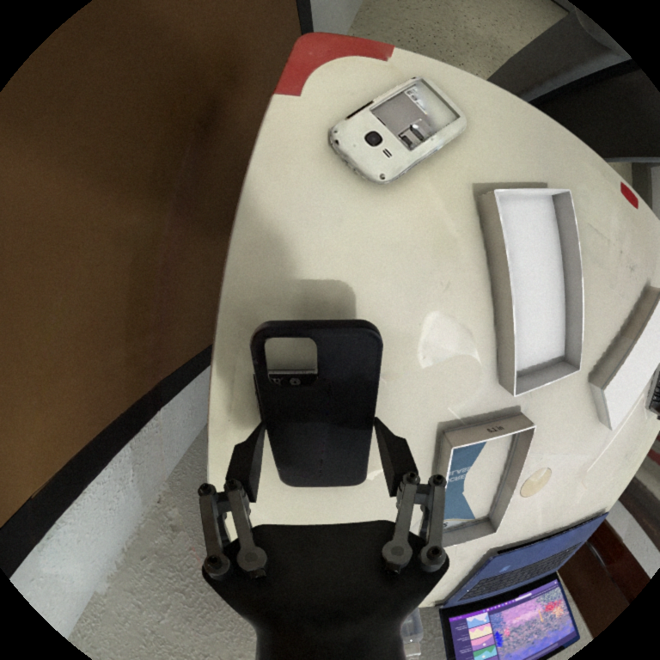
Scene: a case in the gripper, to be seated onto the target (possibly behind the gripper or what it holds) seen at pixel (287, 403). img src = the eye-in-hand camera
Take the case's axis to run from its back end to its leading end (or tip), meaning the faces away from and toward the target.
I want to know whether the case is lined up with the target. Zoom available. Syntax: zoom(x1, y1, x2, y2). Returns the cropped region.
zoom(140, 150, 490, 500)
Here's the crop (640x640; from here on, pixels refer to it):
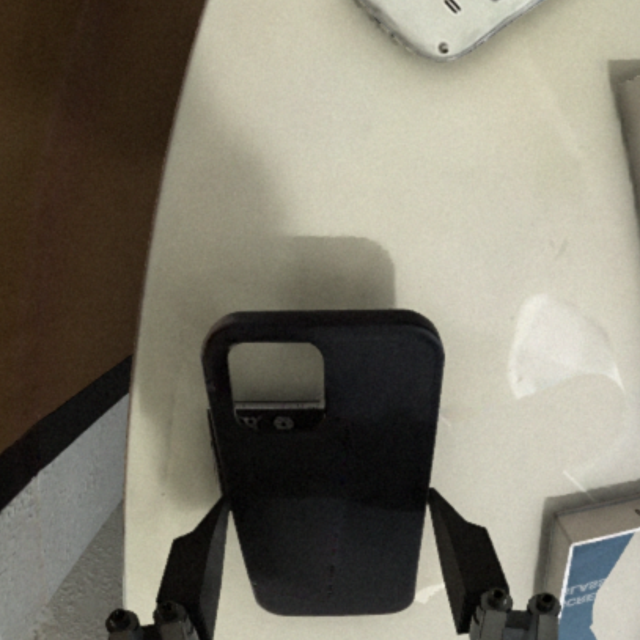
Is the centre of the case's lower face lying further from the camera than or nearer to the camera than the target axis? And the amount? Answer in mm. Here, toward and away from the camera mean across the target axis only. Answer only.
7 mm nearer
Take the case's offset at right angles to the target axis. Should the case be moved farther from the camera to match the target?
Yes
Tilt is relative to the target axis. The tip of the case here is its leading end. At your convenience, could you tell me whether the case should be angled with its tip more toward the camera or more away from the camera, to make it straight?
Away
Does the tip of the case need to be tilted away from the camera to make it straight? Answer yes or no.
yes
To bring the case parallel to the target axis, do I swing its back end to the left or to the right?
left
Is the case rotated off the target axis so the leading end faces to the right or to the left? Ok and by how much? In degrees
7 degrees left
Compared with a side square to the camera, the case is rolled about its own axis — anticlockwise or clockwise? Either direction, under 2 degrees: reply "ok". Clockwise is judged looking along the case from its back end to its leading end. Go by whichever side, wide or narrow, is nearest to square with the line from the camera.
ok
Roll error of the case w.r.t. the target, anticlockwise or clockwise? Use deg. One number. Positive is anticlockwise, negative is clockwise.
0
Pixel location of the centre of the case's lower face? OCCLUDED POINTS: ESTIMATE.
(329, 491)
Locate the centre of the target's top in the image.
(269, 463)
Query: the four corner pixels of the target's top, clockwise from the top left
(203, 405), (327, 405), (332, 514), (219, 511)
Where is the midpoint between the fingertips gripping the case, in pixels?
(329, 495)
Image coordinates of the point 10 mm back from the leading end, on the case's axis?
(329, 510)
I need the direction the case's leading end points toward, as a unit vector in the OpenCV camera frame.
[-0.04, -0.48, 0.88]
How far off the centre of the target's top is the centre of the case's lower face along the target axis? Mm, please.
23 mm
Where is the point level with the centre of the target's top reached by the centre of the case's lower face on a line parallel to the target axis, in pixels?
(331, 463)
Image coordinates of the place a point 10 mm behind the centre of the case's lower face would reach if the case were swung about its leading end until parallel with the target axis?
(327, 505)
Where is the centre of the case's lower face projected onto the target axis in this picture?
(260, 490)
